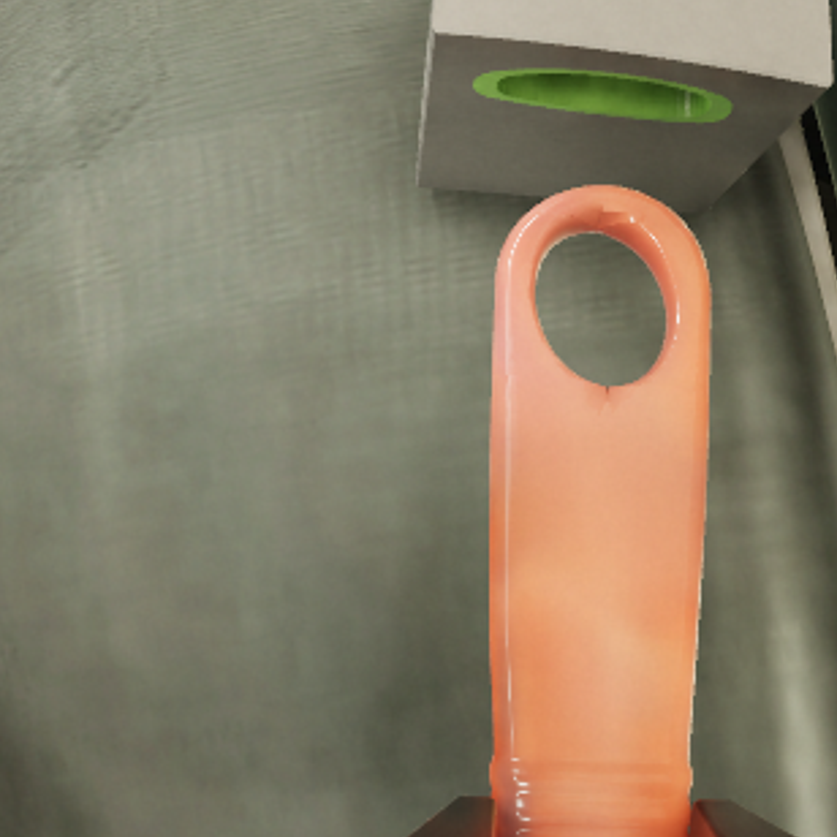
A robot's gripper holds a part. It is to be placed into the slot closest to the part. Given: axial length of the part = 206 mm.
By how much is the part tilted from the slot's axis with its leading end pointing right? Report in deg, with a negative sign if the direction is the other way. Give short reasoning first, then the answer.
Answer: Leading end at (604, 191)
50 mm back along its center line: (609, 631)
If it were straight, that would be at (585, 630)
The difference has a component of 24.4 px right
At about 9.24 px/mm, that's 24.4 / 9.24 = 2.6 mm
Its rear end leans asin(2.6 / 50) = 3° that way, so its leading end points left
Answer: -3

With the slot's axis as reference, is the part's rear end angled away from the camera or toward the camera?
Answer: toward

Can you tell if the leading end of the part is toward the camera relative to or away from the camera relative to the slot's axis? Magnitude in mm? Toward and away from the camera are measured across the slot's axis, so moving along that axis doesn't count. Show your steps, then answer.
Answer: Leading end at (604, 191), slot at (605, 94)
Gap along the axis ≈ 14.6 mm
Pushed straight in, it lands at (608, 80)
Its miss has a component of 13.7 px toward the camera
Scale that way ≈ 3.58 px/mm
Offset = 13.7 / 3.58 = 3.8 mm
Answer: 3.8 mm toward

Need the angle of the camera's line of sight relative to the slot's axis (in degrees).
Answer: 64

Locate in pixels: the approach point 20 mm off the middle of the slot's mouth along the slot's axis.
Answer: (599, 245)

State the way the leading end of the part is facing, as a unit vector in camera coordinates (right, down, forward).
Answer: [0.00, -1.00, 0.01]
